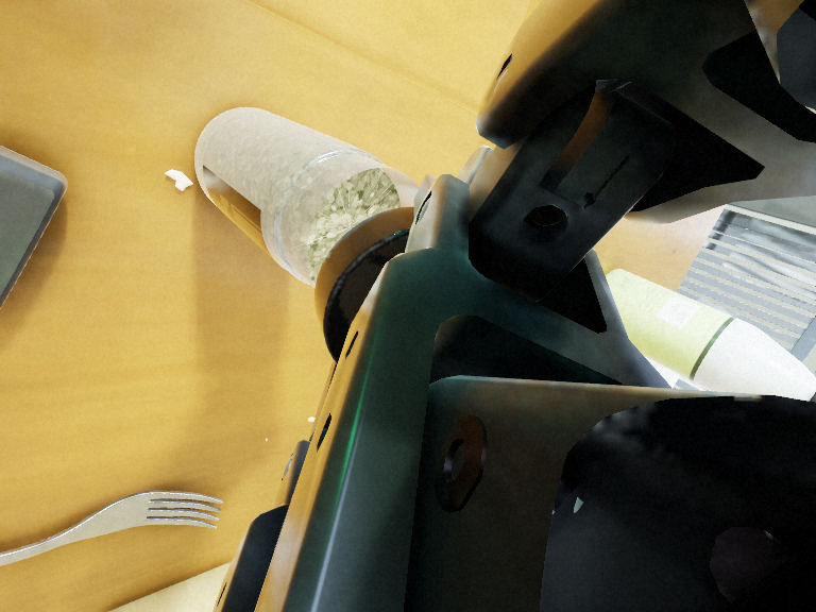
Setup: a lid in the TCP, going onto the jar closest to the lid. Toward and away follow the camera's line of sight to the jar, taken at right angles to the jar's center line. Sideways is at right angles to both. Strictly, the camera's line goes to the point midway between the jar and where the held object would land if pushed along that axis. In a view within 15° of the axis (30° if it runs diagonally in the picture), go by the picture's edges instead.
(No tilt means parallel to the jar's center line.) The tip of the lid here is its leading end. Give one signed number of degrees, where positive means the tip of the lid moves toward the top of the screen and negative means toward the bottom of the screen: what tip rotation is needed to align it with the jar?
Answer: -12

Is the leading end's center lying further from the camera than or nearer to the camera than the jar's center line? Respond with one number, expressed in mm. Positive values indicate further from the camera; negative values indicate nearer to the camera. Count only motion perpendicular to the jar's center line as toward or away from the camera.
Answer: 5.1

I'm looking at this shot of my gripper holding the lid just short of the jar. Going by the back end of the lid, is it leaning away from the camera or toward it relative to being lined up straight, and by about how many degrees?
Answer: Toward the camera, 14°

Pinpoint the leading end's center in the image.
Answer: (402, 290)

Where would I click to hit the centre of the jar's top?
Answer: (350, 227)

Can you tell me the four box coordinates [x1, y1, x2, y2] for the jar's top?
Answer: [289, 161, 401, 285]

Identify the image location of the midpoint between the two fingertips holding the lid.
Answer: (411, 285)

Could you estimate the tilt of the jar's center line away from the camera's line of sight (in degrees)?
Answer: 38 degrees

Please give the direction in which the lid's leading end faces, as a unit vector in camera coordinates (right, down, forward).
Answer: [-0.34, -0.52, 0.78]

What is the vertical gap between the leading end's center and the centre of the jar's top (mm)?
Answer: 25.6 mm

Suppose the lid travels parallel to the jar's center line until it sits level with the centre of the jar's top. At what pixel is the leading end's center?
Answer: (349, 253)

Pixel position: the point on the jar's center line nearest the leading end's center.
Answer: (404, 262)
